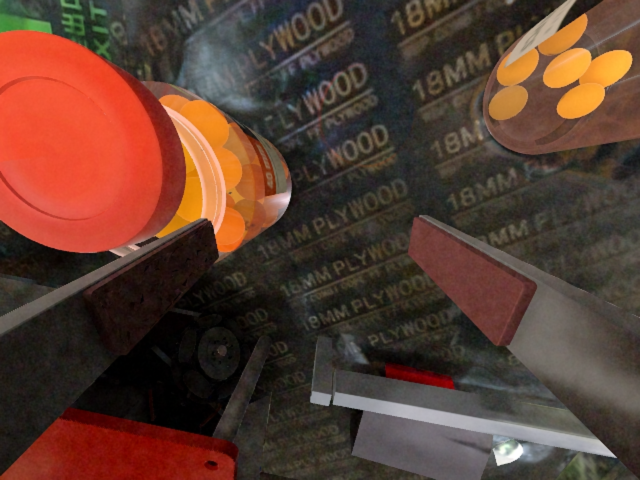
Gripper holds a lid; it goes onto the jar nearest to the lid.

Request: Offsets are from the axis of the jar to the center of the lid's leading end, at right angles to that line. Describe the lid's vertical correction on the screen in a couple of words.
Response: Move it down
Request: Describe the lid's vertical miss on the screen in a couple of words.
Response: Too far up
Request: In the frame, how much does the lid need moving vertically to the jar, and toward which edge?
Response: 18.7 mm, toward the bottom edge
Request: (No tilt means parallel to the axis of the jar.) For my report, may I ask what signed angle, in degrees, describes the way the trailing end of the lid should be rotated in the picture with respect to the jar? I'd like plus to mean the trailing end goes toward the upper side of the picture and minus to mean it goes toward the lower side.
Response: -3°
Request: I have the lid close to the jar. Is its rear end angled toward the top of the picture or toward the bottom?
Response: Top
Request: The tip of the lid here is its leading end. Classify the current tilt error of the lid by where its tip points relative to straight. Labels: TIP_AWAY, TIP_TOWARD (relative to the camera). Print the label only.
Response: TIP_AWAY
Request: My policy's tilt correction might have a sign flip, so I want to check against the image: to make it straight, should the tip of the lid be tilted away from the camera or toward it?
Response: The tip should be tilted toward the camera.
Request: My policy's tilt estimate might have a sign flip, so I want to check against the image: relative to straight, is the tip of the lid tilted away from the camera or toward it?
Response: The tip is tilted away from the camera.
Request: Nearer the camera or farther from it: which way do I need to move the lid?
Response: Nearer the camera.
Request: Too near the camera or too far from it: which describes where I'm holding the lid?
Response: Too far from it.
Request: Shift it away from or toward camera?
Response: Toward
